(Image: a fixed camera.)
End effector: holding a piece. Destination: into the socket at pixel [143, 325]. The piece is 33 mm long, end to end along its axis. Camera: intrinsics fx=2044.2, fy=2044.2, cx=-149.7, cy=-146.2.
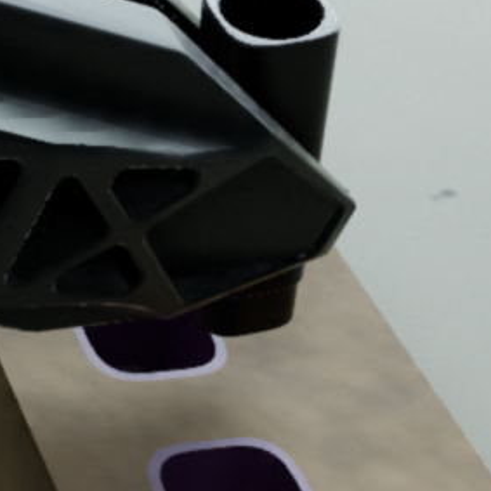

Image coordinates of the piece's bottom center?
(235, 302)
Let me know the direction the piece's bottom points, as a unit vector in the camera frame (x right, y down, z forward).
[0.00, 0.87, 0.49]
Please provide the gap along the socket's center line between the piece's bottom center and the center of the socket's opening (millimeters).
7.7
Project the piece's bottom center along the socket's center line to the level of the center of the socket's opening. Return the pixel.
(218, 365)
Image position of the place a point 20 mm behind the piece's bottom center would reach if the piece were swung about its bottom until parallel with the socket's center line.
(283, 129)
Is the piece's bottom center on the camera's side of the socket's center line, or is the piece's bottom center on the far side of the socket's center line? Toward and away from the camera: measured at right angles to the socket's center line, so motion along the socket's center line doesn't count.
Camera's side
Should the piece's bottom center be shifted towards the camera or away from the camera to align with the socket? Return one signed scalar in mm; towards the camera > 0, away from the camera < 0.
-2.5
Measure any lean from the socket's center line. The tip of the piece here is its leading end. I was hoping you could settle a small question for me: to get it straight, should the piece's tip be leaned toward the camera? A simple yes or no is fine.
Yes
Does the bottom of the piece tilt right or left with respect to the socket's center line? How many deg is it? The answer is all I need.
6.4° right
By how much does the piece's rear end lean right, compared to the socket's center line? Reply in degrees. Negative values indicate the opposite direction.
-6.4
